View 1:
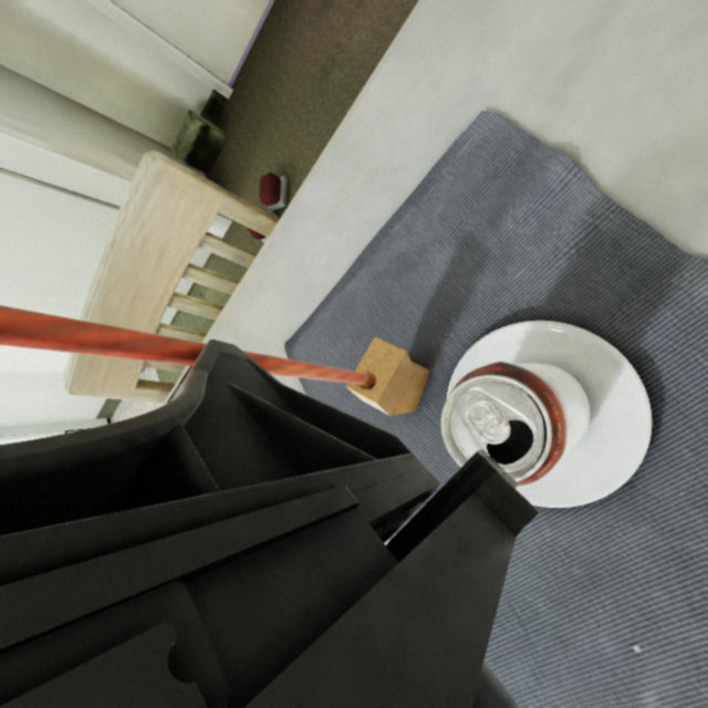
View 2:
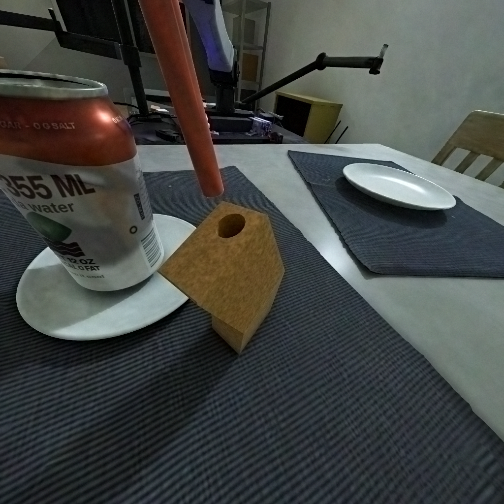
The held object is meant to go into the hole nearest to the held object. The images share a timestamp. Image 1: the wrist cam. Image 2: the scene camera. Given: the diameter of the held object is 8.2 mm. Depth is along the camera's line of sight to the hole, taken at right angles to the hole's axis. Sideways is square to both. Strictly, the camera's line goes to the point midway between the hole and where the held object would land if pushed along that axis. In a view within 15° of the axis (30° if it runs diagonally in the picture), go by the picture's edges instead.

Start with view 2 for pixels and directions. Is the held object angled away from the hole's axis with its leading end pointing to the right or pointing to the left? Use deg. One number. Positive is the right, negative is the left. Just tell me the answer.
-13
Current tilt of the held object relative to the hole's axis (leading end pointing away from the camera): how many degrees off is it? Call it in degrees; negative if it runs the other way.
-6
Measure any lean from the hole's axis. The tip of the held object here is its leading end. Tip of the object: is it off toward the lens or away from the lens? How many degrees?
Toward the lens, 6°
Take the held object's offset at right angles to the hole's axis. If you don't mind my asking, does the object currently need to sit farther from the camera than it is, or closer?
closer
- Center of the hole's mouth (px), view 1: (366, 380)
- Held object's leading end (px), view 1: (363, 378)
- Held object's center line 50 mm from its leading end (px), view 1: (330, 374)
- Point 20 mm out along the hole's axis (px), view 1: (360, 373)
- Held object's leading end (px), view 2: (213, 192)
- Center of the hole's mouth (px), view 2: (230, 225)
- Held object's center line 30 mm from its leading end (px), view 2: (184, 90)
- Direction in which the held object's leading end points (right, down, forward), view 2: [0.12, 0.71, 0.70]
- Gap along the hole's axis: 16 mm
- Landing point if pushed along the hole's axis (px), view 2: (229, 220)
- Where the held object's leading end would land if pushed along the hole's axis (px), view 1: (368, 384)
